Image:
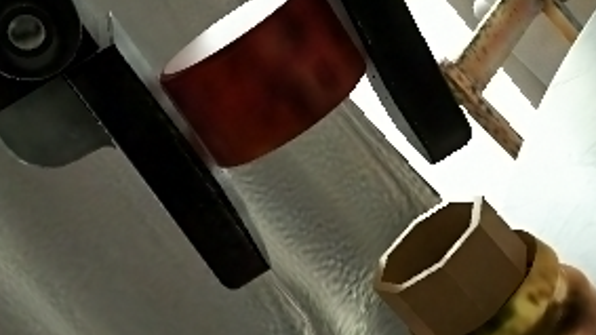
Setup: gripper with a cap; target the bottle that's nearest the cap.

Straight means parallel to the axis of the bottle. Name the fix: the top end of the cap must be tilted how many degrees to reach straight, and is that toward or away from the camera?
3 degrees away from the camera

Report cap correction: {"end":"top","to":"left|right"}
{"end":"top","to":"left"}

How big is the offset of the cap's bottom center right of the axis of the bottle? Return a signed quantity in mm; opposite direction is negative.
-2.1

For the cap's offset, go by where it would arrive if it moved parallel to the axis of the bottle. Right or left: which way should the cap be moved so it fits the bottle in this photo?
right

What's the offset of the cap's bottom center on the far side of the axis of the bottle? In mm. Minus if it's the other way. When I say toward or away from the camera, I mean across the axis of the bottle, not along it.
3.1

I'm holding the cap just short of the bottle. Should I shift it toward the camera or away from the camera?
I should shift it toward the camera.
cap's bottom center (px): [290, 113]
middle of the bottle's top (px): [427, 241]
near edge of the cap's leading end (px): [305, 132]
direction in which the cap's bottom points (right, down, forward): [0.53, 0.79, 0.30]
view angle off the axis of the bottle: 69°
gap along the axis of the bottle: 25.4 mm
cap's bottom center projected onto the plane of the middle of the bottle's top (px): [410, 246]
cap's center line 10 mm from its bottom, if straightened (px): [239, 57]
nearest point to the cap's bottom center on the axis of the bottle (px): [305, 105]
